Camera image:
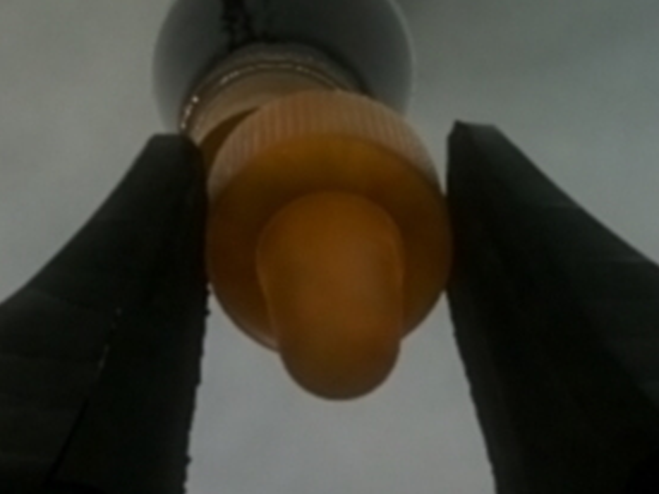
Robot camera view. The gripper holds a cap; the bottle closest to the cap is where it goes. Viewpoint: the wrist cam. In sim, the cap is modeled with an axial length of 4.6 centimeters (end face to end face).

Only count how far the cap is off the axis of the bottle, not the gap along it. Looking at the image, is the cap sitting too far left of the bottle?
No
